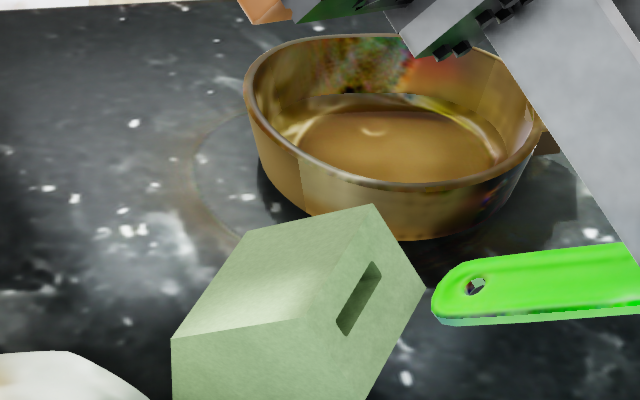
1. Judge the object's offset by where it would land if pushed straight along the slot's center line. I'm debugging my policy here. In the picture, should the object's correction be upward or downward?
Upward
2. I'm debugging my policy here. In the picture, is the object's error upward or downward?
Downward
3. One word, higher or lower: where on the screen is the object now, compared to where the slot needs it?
lower
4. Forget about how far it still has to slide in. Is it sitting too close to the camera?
No
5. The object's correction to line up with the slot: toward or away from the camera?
Toward
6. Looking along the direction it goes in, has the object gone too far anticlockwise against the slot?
Yes
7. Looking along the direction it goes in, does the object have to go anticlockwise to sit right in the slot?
No
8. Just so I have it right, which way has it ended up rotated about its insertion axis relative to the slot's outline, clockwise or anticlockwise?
Anticlockwise
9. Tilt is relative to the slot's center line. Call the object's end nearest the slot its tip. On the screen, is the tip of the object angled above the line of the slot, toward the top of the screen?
Yes
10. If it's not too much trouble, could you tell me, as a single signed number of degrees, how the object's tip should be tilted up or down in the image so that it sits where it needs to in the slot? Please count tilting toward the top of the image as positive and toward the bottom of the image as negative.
-3°
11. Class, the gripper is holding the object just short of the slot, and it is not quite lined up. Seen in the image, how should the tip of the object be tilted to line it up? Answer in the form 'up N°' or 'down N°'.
down 3°
